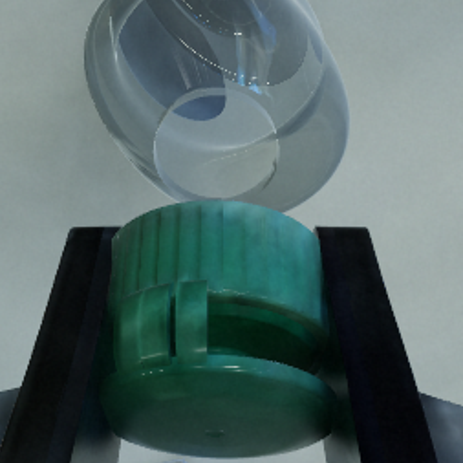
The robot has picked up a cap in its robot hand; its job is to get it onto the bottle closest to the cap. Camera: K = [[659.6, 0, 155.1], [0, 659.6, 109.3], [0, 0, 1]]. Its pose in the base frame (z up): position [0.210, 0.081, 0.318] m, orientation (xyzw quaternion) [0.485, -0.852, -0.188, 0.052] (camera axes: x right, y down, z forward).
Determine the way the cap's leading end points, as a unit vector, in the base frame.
[0.36, -0.19, -0.91]
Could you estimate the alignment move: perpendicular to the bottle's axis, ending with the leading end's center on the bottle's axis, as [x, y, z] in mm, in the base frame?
[0.2, 0.1, 0.0]
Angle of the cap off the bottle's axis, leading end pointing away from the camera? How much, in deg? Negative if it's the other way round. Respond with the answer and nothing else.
-24
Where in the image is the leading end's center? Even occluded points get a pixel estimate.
(214, 263)
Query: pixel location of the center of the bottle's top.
(215, 144)
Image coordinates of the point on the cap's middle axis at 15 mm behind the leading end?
(215, 372)
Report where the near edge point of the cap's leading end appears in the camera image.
(217, 198)
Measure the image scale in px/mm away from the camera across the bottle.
4.7
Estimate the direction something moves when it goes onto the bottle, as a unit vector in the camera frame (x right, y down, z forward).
[0.09, -0.37, 0.92]
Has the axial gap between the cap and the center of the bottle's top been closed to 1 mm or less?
No
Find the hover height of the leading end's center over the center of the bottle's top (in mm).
38.8
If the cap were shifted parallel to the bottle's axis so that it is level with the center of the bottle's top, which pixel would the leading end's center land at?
(216, 144)
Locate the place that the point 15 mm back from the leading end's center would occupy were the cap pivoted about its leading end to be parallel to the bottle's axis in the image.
(213, 339)
